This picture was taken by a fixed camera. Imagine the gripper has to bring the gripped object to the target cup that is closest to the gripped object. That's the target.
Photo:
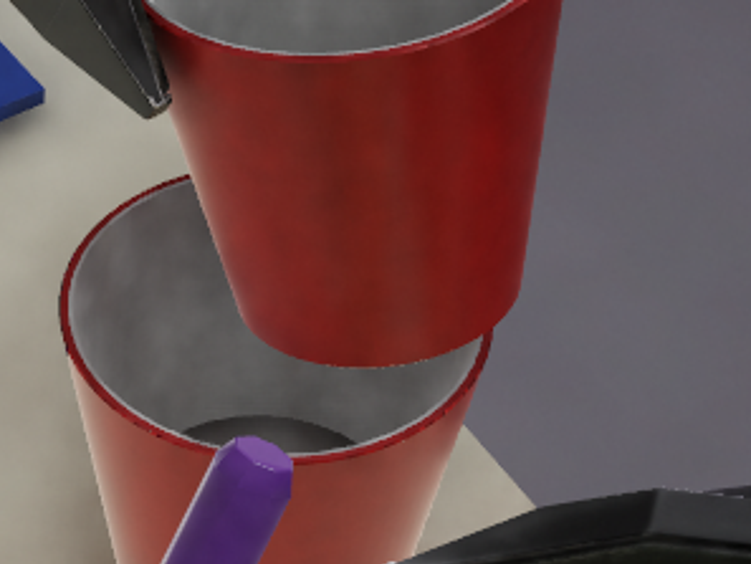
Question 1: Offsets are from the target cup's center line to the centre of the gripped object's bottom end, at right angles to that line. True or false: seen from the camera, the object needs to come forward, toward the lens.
False
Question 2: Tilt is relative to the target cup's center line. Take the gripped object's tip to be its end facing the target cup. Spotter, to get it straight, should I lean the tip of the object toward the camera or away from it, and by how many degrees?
Away from the camera, 9°
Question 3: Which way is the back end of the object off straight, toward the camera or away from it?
Away from the camera, by 9°.
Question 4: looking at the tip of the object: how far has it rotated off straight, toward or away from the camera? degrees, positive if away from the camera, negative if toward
-9°
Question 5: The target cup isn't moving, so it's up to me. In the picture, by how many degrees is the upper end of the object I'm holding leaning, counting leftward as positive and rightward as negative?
8°
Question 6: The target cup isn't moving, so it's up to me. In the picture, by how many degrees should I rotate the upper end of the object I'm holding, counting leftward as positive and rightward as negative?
-8°
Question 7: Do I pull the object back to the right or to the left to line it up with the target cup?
left
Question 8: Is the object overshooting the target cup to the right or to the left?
right
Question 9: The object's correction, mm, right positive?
-12 mm
